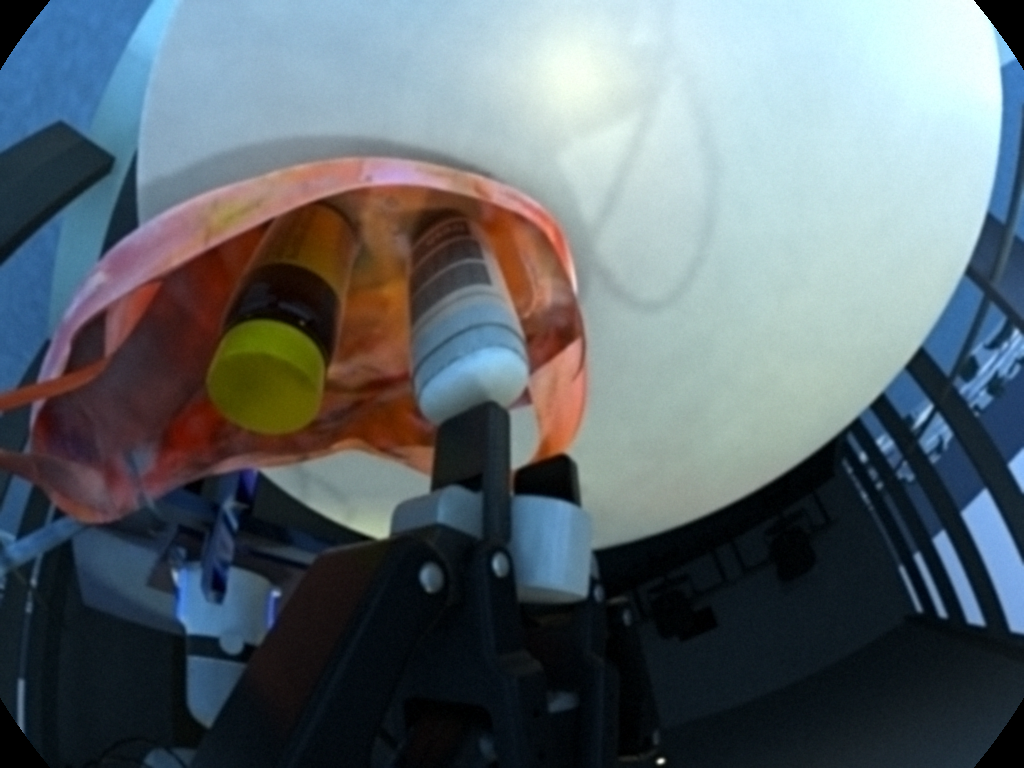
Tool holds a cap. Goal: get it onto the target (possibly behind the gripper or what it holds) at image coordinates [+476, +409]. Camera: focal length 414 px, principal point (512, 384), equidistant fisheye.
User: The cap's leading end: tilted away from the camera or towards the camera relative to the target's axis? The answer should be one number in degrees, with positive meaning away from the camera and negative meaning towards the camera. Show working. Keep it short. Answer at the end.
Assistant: If it were straight, the cap would be seen about 67° from end-on
It's seen about 73° from end-on
Its rear end leans 73 - 67 = 6° away from the camera, so its leading end points towards the camera
Final answer: -6
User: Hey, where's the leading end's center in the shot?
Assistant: (512, 518)
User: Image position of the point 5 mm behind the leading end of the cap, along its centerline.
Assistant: (509, 536)
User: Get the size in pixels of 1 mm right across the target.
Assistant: 3.1
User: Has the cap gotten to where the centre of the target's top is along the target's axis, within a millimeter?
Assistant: No
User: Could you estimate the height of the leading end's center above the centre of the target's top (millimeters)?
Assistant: 38.1 mm
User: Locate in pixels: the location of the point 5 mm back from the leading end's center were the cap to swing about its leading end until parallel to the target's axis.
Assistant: (516, 535)
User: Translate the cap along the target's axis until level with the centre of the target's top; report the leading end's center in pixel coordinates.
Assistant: (488, 411)
